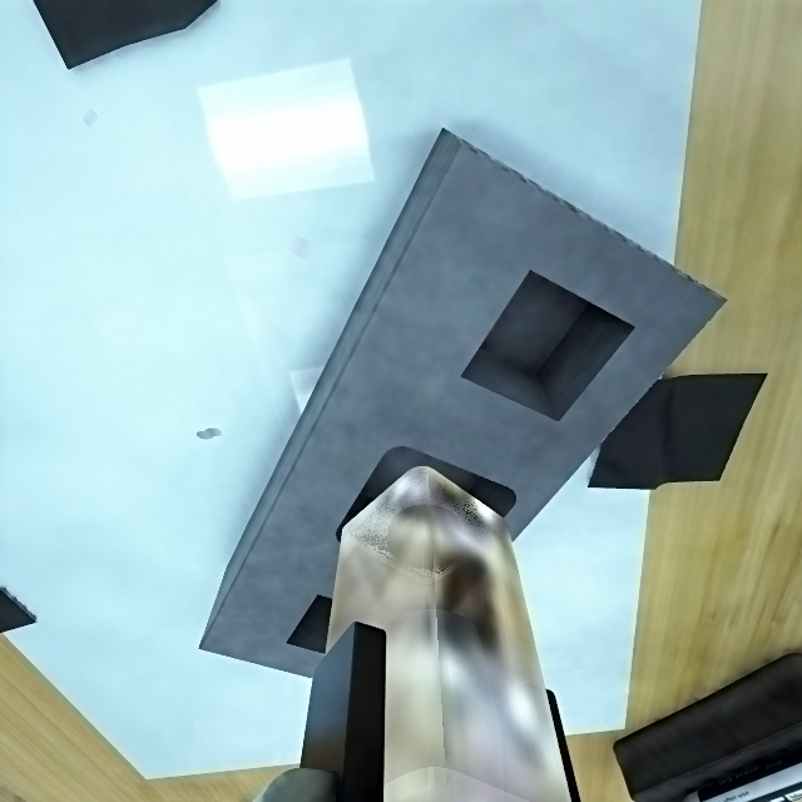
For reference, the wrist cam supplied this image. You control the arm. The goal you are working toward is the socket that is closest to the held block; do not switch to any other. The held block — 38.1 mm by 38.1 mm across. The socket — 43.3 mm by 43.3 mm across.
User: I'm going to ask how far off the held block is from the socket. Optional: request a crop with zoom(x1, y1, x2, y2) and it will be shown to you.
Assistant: zoom(190, 332, 660, 802)
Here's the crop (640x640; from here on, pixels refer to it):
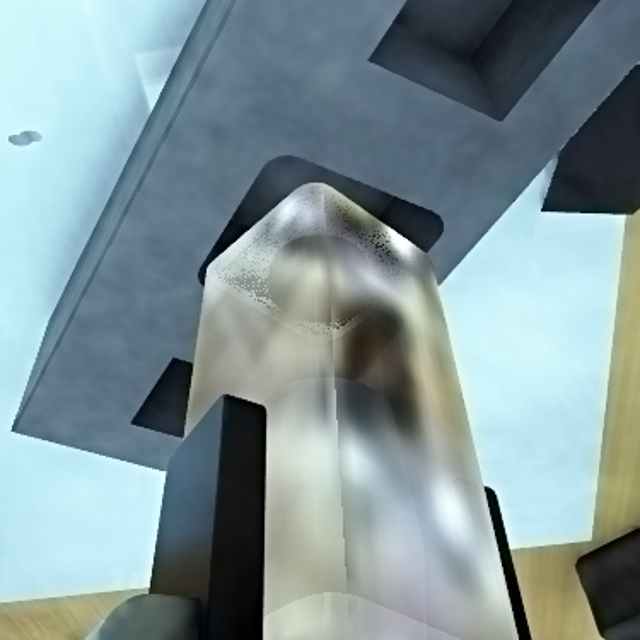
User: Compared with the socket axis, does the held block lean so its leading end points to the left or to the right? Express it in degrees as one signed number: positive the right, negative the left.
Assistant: 1.4
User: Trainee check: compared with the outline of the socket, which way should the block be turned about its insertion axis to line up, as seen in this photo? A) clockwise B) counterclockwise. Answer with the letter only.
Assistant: B
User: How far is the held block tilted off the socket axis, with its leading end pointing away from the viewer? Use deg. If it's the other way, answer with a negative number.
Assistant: -0.9
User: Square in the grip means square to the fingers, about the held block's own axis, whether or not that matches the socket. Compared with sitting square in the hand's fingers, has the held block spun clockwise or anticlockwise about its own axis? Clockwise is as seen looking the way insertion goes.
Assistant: Clockwise
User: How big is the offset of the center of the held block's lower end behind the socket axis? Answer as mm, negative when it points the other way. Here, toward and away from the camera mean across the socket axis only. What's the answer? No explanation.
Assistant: 1.8
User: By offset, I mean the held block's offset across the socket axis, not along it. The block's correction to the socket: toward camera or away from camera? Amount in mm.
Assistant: Toward camera, 1.8 mm.
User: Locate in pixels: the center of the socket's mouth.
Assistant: (318,253)
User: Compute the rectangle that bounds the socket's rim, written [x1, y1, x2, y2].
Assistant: [189, 147, 454, 339]
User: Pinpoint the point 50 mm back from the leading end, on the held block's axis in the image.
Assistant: (328,501)
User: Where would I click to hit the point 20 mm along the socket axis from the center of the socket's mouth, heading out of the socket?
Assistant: (323,326)
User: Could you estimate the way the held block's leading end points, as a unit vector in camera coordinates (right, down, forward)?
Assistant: [0.01, -0.54, 0.84]
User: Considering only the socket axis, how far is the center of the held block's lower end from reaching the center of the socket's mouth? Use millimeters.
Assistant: 2.1 mm
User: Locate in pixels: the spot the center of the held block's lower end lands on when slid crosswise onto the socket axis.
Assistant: (318,260)
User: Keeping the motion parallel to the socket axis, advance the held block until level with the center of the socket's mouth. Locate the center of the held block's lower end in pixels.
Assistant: (318,259)
